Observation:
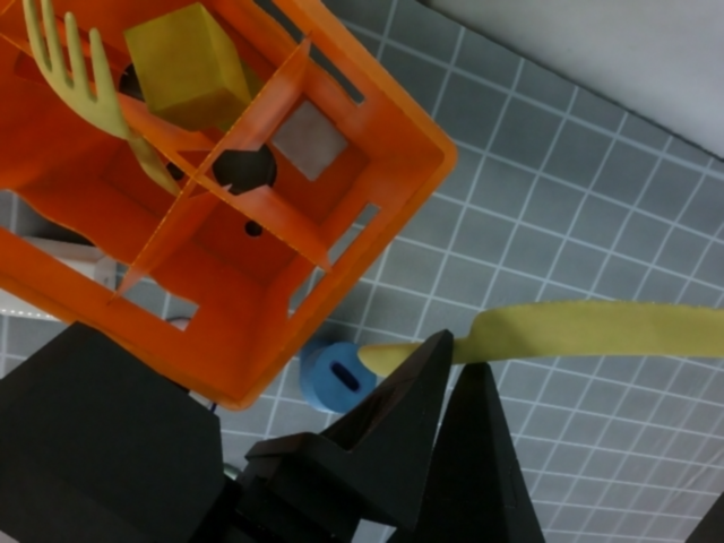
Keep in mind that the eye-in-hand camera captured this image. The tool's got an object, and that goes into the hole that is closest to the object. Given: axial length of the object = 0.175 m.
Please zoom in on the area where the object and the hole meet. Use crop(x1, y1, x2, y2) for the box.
crop(330, 320, 450, 440)
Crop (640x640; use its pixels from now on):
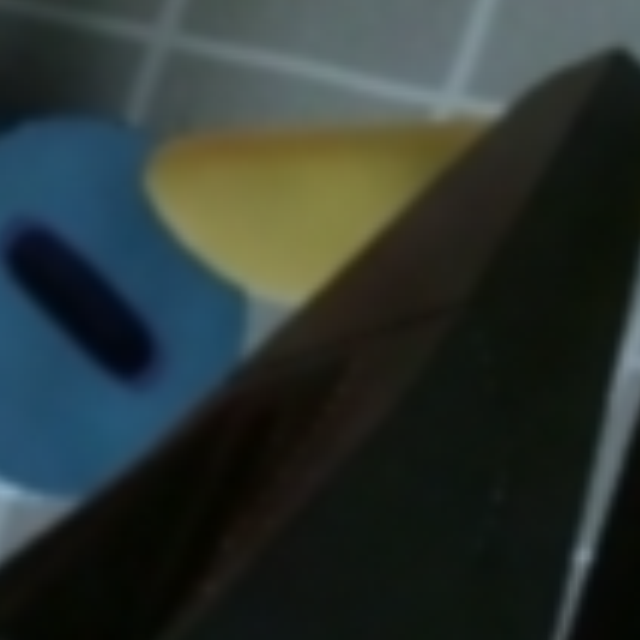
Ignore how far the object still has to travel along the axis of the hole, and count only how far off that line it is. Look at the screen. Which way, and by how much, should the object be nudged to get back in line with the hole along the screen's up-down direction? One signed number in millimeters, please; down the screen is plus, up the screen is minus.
+6.7 mm
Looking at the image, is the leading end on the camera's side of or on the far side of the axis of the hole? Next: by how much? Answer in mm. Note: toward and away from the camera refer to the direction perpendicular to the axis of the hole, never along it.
Far side, 2.2 mm
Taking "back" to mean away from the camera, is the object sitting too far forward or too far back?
too far back
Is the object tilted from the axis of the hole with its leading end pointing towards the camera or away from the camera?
Towards
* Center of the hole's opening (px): [82, 302]
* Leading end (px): [185, 225]
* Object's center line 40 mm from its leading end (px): [372, 200]
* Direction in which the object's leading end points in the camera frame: [-0.44, 0.28, 0.86]
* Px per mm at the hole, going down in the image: 8.3
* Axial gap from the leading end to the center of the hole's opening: 30.2 mm
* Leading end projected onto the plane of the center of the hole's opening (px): [90, 244]
